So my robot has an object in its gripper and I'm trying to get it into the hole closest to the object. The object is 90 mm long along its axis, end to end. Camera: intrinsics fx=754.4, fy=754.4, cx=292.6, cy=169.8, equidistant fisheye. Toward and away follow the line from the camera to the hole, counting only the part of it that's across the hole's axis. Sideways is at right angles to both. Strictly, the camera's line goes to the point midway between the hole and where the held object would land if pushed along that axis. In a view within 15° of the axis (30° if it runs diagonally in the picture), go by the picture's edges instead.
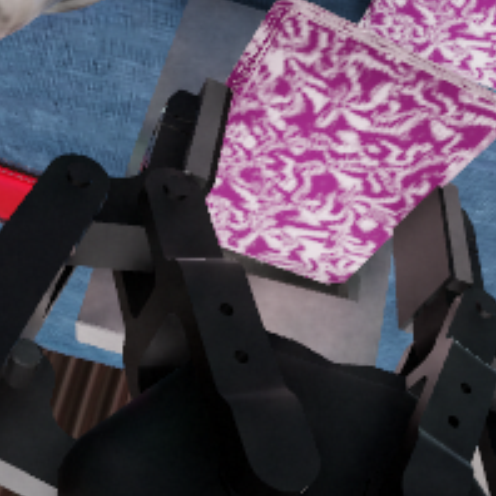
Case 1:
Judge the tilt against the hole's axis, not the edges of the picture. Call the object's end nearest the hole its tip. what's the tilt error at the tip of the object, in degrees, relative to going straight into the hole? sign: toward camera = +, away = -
+12.6°

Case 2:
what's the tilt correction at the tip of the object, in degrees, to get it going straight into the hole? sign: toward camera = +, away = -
-12.6°

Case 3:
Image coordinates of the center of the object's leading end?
[244, 248]

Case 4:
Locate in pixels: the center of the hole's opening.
[250, 259]

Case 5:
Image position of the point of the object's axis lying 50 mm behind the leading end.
[322, 155]

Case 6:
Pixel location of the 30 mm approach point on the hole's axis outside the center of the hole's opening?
[273, 220]

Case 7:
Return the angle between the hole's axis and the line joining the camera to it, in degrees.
24.0 degrees

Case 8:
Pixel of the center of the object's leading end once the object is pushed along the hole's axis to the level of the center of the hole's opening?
[242, 253]

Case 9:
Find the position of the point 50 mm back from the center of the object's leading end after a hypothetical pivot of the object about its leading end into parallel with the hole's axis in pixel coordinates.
[285, 172]
